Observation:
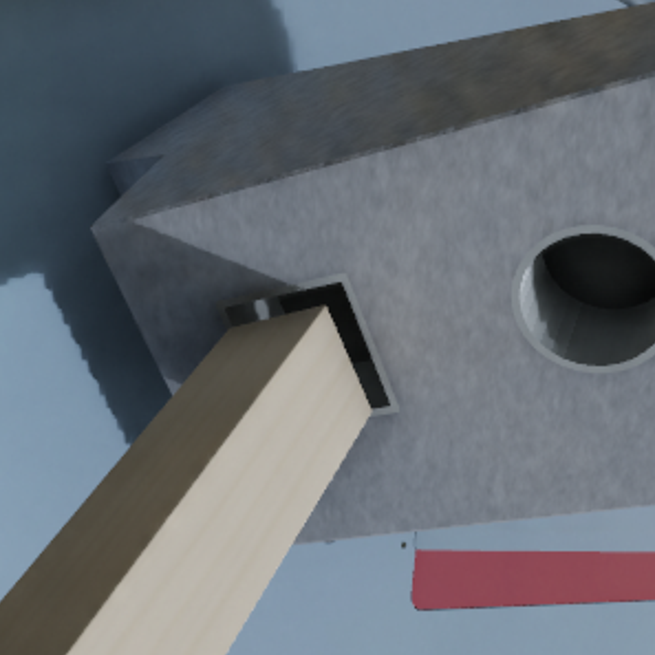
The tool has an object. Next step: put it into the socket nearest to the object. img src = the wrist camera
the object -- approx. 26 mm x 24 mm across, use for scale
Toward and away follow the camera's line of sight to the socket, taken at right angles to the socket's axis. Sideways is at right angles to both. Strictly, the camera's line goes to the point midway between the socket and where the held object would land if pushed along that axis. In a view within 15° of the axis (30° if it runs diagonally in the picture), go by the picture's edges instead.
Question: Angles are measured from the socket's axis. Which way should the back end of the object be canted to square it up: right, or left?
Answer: It should be canted right.

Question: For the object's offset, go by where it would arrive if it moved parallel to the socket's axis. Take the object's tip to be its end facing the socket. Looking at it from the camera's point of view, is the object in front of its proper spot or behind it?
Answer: behind

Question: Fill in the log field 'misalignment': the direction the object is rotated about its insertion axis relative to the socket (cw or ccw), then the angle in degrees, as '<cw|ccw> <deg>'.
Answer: ccw 2

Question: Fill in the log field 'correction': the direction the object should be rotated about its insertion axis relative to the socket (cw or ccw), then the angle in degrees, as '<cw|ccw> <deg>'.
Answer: cw 2
